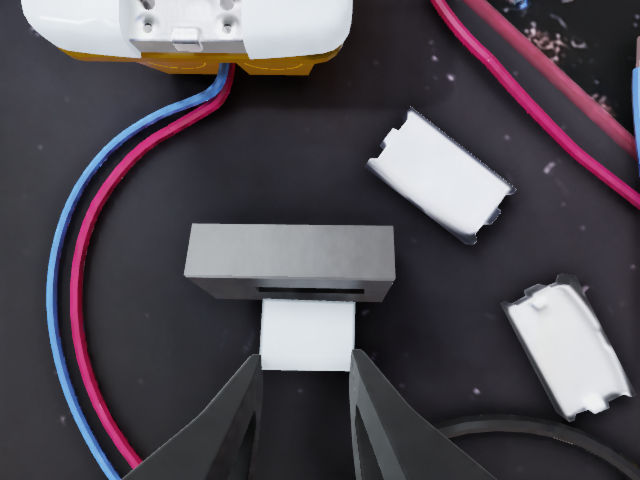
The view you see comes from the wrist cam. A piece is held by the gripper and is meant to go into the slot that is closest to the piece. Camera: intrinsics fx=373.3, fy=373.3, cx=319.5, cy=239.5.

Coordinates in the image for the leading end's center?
(309, 300)
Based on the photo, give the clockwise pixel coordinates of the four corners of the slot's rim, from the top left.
(254, 286), (365, 289), (364, 293), (258, 291)
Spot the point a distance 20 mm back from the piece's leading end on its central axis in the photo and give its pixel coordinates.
(306, 369)
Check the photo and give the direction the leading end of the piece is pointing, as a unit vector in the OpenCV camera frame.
[0.04, -0.99, 0.14]
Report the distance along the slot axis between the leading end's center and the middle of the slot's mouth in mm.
1.6 mm
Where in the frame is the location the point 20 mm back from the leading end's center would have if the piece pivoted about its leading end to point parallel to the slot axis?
(306, 371)
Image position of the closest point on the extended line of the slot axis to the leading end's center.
(310, 296)
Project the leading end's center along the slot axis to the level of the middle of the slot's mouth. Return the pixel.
(309, 295)
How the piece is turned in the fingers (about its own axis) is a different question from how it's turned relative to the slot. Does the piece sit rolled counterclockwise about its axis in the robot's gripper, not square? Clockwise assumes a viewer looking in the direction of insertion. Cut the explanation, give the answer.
No
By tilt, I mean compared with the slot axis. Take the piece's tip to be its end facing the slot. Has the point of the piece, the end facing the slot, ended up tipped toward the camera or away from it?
Toward the camera
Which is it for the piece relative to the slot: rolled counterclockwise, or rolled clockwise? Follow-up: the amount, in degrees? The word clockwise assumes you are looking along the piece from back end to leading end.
Clockwise, 9°
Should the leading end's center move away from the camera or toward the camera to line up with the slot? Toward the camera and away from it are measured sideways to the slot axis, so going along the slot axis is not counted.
Toward
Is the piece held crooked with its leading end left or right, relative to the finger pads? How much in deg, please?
Right, 1°
